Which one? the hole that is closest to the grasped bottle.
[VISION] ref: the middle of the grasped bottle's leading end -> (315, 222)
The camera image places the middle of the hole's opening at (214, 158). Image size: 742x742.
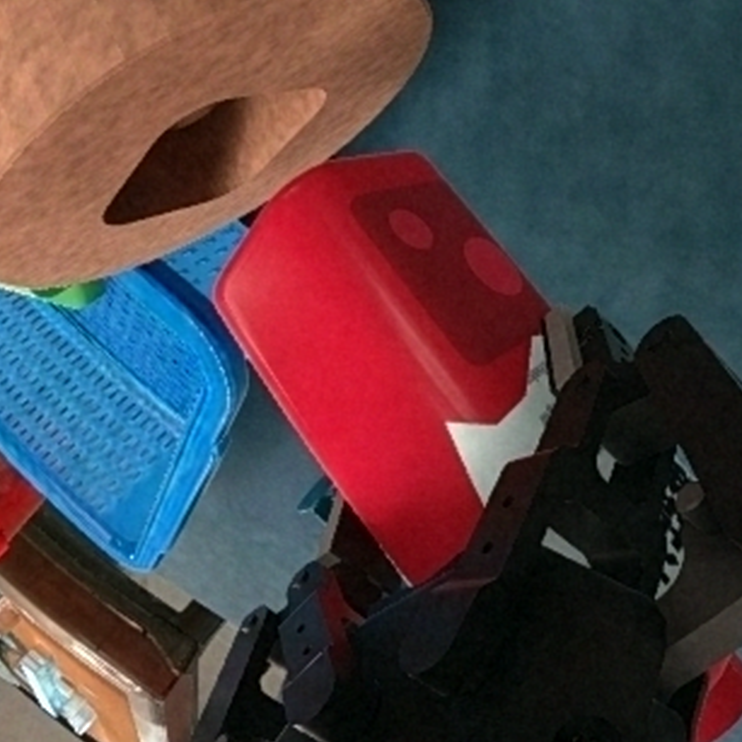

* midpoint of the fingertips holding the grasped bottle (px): (472, 418)
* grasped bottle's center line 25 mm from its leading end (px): (366, 291)
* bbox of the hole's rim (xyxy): [87, 84, 345, 235]
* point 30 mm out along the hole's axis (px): (266, 246)
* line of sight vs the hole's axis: 71°
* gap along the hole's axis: 30.7 mm
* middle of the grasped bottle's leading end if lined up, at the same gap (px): (267, 249)
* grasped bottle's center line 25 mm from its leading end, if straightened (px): (361, 297)
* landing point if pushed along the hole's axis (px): (262, 134)
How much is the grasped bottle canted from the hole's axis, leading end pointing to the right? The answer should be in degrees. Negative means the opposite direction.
-4
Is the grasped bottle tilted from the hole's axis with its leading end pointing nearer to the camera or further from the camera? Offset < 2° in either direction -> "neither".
further
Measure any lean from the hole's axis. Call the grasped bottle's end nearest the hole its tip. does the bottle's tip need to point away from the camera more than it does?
no
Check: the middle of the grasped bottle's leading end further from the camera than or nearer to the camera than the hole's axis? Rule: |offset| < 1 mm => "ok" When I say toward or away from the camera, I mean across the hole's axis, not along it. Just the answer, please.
further
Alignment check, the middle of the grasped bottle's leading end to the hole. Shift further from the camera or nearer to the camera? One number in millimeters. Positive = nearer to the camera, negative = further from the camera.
3.0
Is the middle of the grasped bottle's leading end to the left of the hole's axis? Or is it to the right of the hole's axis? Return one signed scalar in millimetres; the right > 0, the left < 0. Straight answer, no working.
15.5
